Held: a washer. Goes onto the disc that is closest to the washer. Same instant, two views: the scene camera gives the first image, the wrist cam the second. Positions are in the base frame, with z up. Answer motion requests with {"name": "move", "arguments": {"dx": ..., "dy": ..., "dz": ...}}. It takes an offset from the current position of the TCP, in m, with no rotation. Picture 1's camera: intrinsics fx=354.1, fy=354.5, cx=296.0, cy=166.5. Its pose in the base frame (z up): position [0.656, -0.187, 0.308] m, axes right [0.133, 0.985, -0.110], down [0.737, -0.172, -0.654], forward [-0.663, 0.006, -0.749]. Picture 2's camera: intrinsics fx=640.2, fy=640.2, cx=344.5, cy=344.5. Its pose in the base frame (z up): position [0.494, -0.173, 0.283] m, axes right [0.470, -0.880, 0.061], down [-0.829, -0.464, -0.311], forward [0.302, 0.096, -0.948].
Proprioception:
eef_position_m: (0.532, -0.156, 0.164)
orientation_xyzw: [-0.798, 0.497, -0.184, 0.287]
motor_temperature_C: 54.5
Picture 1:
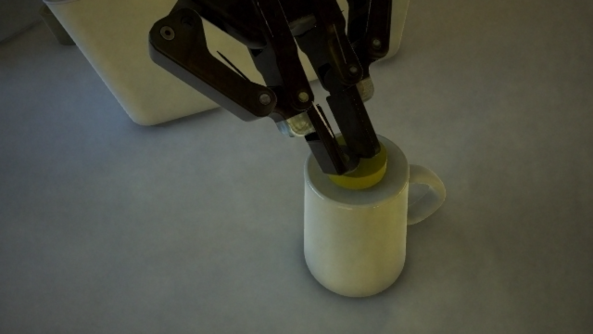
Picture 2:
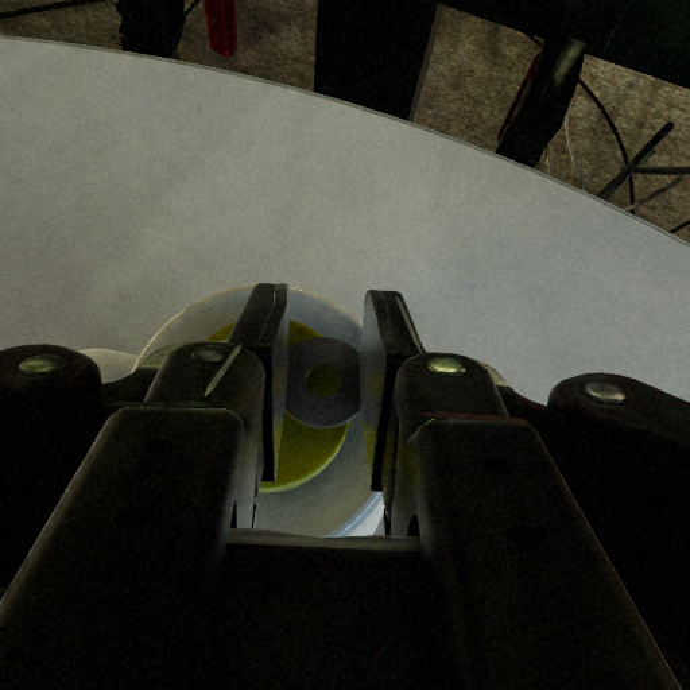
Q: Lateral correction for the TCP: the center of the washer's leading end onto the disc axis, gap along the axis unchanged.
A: {"name": "move", "arguments": {"dx": -0.007, "dy": 0.009, "dz": 0.000}}
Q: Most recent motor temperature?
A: 54.5 C
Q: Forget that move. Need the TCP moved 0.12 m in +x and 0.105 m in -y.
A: {"name": "move", "arguments": {"dx": 0.120, "dy": -0.105, "dz": 0.000}}
